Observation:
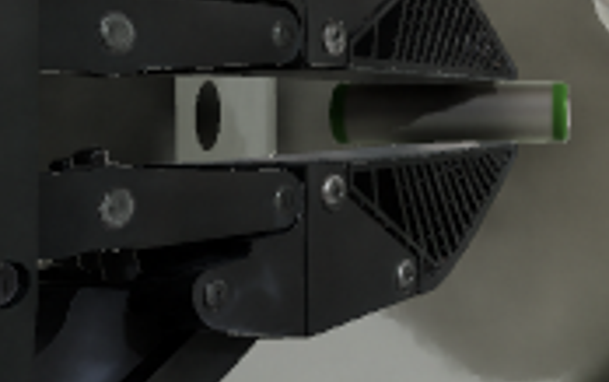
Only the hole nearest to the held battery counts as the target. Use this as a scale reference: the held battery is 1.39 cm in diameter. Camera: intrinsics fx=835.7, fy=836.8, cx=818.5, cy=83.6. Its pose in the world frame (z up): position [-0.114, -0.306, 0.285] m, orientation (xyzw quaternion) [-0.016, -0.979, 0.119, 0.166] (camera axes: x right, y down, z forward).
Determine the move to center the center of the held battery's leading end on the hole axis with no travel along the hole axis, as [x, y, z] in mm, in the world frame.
[0.0, 1.3, 4.7]

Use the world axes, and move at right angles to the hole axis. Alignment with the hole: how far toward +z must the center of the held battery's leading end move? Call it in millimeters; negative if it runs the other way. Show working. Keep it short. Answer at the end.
Move toward the bottom of the picture ≈ 0.3 mm, along [0.00, 0.98, -0.21]
Move away from the viewer ≈ -4.9 mm, along [0.00, -0.21, -0.98]
z: 0.3 × -0.21 + -4.9 × -0.98 = 4.7 mm
Final answer: 4.7

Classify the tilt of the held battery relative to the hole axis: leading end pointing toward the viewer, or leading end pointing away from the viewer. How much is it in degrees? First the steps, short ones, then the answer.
If it were straight, the held battery would be seen about 79° from end-on
It's seen about 75° from end-on
Its tail end leans 79 - 75 = 4° toward the viewer, so its leading end points away from the viewer
Final answer: 4 deg away

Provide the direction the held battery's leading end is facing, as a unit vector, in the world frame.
[1.00, -0.01, -0.08]

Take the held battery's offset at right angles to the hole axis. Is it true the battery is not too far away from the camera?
No

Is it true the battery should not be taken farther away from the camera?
Yes

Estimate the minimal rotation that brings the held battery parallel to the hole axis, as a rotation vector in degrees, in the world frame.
[0, -4, 1]

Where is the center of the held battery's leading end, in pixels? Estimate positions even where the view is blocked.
(332, 113)

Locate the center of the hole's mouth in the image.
(208, 115)

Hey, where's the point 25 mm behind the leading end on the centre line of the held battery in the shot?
(453, 112)

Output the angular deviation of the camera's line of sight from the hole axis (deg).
73

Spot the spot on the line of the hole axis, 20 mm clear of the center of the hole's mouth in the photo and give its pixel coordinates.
(318, 114)

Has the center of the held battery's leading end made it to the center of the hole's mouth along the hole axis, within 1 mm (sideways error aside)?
No

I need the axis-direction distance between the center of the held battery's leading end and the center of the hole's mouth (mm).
21.7

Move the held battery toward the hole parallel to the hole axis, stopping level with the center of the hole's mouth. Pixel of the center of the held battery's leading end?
(216, 114)

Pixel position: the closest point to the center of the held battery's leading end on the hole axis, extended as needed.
(327, 114)
